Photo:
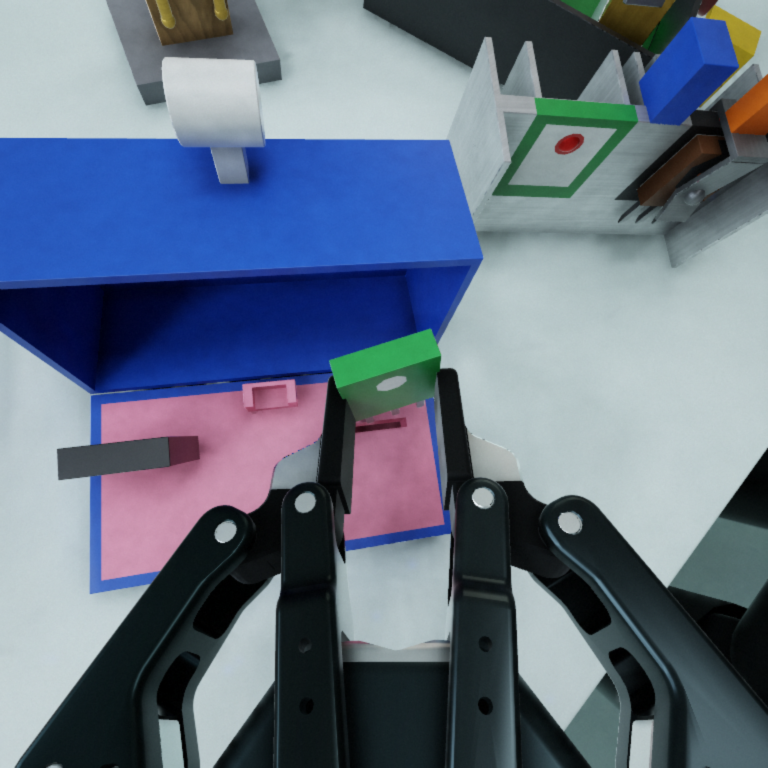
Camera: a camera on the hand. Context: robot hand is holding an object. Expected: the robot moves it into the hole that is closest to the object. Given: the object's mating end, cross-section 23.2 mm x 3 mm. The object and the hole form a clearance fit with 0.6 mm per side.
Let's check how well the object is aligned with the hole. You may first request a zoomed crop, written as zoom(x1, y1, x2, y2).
zoom(300, 290, 520, 510)
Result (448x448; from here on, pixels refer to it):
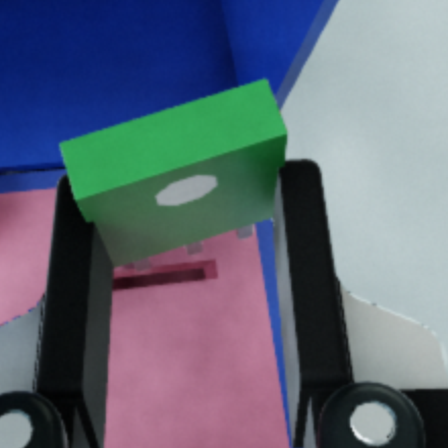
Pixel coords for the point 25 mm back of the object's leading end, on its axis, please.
(186, 209)
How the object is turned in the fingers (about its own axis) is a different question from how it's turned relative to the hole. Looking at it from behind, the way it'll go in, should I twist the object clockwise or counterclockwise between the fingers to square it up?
clockwise
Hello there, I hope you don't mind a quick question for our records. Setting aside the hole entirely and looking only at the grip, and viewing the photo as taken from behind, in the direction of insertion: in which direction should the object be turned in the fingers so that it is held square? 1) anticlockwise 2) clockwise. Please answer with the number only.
2
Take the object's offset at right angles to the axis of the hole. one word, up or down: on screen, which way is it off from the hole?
up
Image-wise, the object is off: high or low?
High
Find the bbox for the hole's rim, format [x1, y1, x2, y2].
[99, 260, 216, 291]
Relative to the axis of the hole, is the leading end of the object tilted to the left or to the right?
Right
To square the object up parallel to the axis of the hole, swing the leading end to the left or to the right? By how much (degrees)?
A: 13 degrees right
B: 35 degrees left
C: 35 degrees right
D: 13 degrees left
D
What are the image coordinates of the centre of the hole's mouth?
(158, 275)
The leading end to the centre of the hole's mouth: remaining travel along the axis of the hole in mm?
Unclear from nearly end-on: roughly 8 to 27 mm. A side view would settle it.
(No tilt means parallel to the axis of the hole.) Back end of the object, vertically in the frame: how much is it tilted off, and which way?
8°, up
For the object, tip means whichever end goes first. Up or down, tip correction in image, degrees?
Up 8°
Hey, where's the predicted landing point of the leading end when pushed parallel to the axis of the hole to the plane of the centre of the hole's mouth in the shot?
(183, 261)
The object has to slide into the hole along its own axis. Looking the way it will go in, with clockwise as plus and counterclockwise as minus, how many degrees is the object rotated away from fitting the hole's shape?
-9°
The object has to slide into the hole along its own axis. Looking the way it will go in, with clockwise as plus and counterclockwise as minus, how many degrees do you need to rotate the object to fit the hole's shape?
+9°
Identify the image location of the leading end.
(194, 252)
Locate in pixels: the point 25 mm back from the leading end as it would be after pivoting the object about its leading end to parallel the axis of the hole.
(221, 229)
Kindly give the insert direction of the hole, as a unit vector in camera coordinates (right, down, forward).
[-0.15, 0.22, 0.96]
